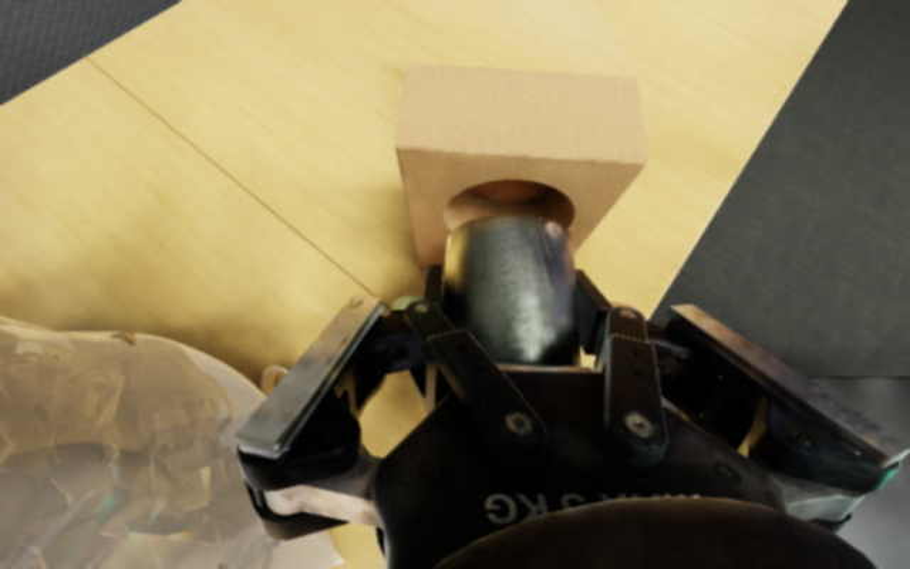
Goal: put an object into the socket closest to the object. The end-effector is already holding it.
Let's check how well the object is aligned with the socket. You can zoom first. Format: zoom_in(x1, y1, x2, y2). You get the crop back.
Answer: zoom_in(410, 80, 710, 380)
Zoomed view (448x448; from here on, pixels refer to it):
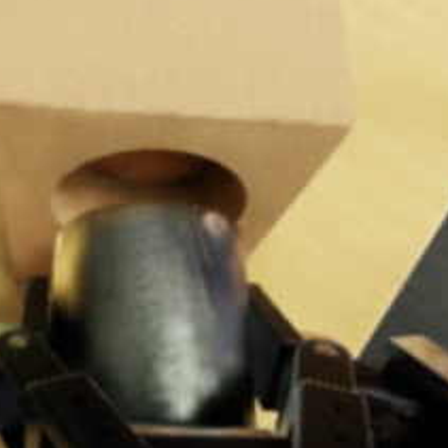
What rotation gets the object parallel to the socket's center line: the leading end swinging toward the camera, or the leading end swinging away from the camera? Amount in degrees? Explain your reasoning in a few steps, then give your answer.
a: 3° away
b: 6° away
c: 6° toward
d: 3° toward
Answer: If it were straight, the object would be seen about 63° from end-on
It's seen about 69° from end-on
Its tail end leans 69 - 63 = 6° away from the camera, so its leading end points toward the camera
Answer: b
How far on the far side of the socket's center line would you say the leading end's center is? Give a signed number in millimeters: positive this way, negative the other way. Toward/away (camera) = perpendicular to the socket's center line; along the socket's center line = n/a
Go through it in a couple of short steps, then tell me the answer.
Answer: Leading end at (147, 237), socket at (146, 209)
Gap along the axis ≈ 8.1 mm
Pushed straight in, it lands at (148, 214)
Its miss has a component of 5.0 px away from the camera
Scale that way ≈ 1.62 px/mm
Offset = 5.0 / 1.62 = 3.1 mm
Answer: 3.1
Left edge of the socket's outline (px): (50, 210)
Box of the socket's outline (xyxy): [51, 149, 246, 251]
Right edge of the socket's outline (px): (247, 208)
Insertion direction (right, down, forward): [0.06, -0.94, 0.34]
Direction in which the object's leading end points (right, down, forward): [0.05, -0.97, 0.24]
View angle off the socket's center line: 60°
